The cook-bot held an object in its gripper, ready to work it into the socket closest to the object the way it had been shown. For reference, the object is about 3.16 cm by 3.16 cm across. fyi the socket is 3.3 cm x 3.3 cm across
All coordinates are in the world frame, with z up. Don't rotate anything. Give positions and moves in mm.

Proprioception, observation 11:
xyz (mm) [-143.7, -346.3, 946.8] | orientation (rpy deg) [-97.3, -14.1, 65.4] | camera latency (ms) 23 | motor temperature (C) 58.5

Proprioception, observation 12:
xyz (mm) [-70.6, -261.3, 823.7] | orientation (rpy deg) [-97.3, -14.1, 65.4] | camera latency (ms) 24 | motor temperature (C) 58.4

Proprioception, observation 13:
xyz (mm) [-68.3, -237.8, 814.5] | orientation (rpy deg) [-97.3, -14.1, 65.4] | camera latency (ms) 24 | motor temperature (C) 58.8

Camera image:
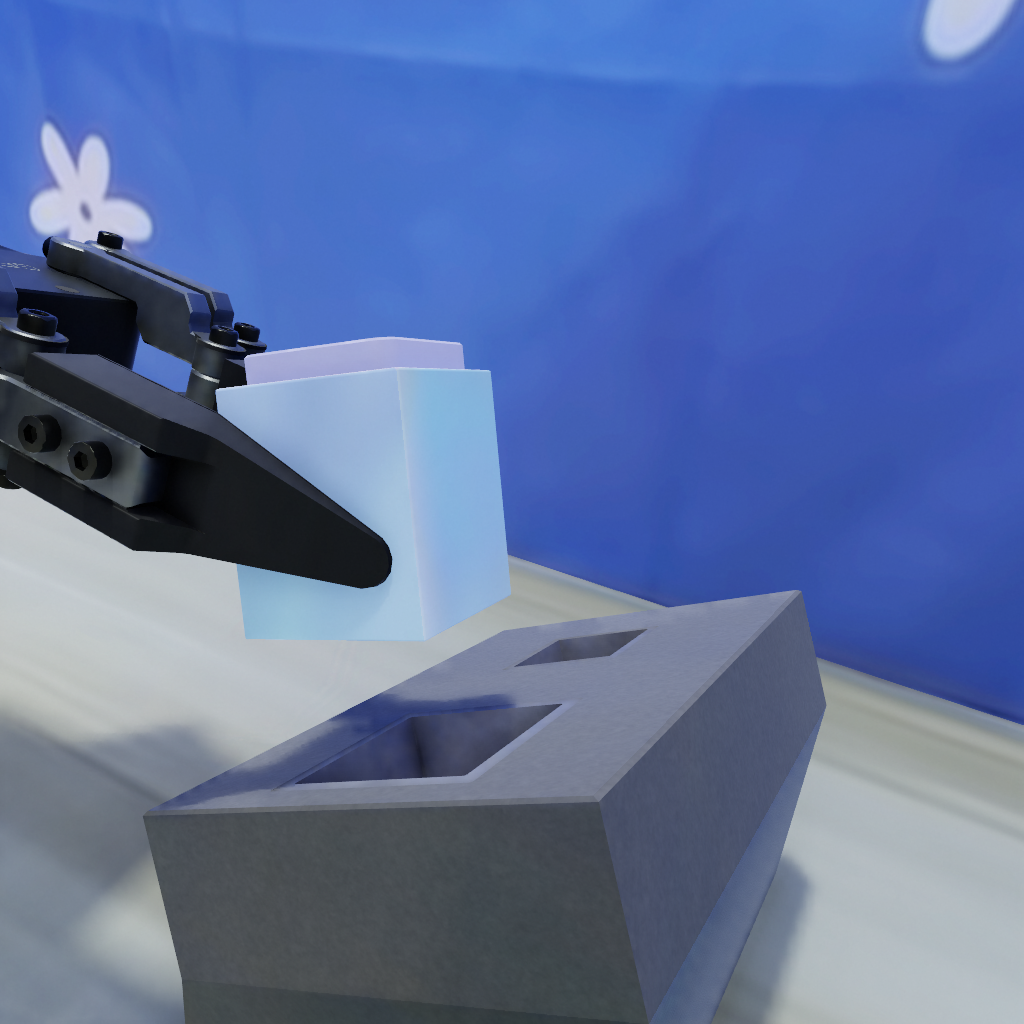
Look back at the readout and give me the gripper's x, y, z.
[-68.3, -237.8, 814.5]

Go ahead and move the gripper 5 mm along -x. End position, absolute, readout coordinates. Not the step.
[-73.3, -237.8, 814.5]

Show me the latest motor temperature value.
58.8 C
